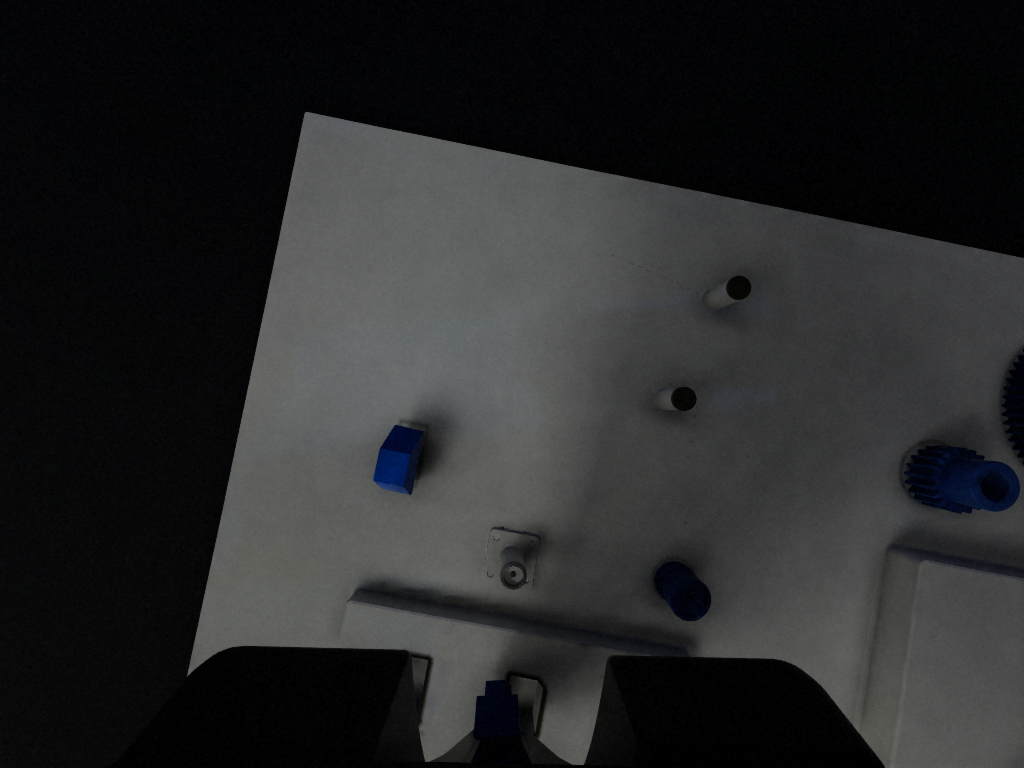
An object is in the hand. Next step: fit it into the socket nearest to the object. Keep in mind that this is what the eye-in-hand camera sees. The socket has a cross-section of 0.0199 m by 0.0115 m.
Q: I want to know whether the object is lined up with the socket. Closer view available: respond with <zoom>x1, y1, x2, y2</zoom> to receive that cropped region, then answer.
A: <zoom>440, 608, 600, 768</zoom>
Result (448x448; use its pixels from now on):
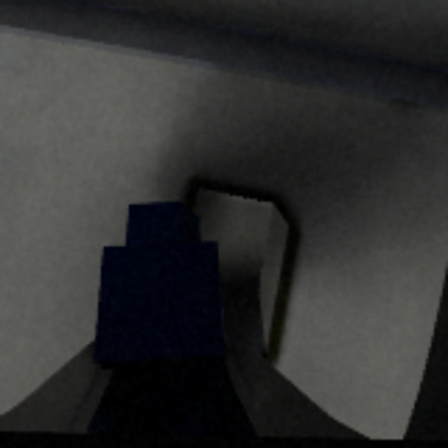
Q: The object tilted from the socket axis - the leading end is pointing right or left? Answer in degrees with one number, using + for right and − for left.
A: 0
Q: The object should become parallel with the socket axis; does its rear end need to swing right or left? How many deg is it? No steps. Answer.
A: 0°
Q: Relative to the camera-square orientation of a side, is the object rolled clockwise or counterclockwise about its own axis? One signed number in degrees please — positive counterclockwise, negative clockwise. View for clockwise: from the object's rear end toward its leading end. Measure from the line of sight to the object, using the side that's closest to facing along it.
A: 4
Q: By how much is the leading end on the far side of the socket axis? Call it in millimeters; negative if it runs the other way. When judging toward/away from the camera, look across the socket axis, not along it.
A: -4.8
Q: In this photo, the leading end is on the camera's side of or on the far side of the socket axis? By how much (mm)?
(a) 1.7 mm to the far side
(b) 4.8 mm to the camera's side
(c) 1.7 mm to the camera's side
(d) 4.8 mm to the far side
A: b
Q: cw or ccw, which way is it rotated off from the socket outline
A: ccw
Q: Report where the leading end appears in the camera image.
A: (167, 276)
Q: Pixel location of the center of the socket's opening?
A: (231, 283)
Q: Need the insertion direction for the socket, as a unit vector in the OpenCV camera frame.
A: [-0.02, 0.03, 1.00]
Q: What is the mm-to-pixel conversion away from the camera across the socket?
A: 8.8
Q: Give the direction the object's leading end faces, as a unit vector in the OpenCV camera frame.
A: [-0.02, 0.02, 1.00]
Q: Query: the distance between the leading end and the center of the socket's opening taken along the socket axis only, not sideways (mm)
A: 5.3 mm
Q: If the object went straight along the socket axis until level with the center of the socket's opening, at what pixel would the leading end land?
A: (168, 244)
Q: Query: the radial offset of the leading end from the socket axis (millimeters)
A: 8.6 mm
